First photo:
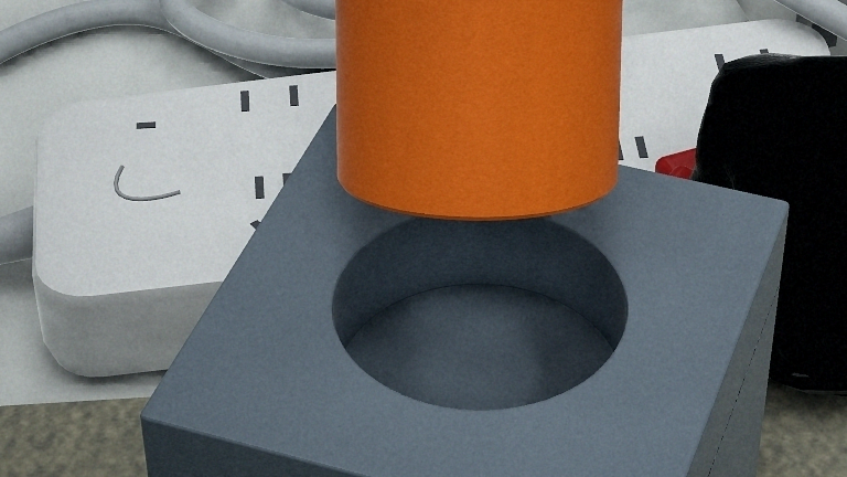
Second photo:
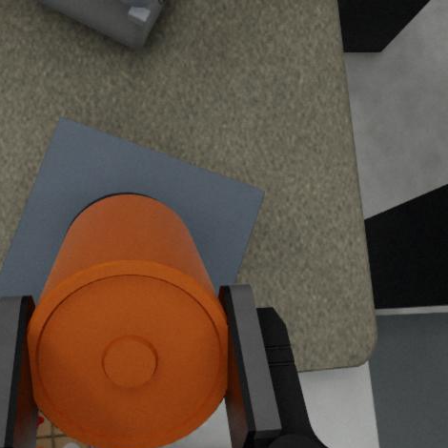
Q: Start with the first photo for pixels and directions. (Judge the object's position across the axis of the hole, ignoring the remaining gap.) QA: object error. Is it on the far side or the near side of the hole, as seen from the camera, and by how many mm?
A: Far side, 4.7 mm
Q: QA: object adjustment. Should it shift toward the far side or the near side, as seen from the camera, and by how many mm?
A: Near side, 4.7 mm
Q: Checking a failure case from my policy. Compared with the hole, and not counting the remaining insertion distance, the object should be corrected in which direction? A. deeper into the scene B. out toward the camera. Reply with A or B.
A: B
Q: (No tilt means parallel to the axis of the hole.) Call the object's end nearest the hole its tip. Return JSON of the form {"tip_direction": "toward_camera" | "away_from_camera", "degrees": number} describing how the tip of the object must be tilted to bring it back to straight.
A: {"tip_direction": "away_from_camera", "degrees": 23}
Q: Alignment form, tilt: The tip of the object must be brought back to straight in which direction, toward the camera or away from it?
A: The tip must be brought back 23° away from the camera.
